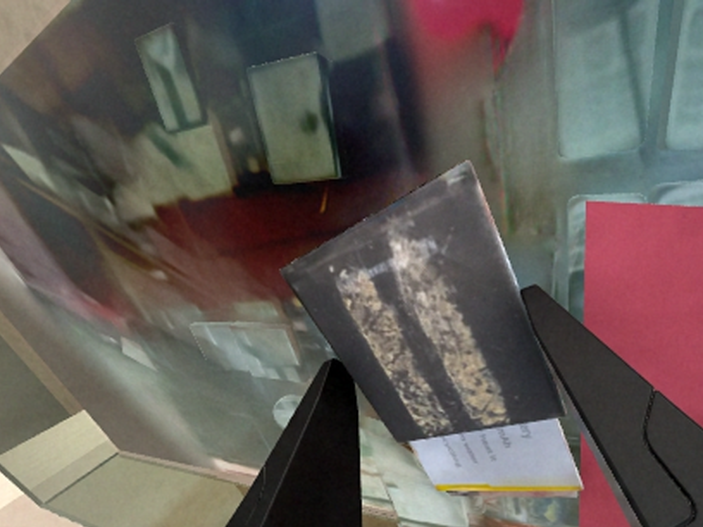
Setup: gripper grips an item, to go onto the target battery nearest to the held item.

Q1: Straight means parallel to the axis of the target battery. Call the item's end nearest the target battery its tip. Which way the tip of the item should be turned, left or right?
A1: It should be turned to the right.

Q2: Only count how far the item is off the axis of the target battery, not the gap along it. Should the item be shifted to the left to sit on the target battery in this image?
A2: No

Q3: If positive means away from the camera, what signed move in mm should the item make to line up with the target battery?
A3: +31.1 mm

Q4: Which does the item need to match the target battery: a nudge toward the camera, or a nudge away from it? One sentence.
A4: It needs a nudge away from the camera.

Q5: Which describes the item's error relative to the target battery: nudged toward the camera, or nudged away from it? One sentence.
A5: It's nudged toward the camera.
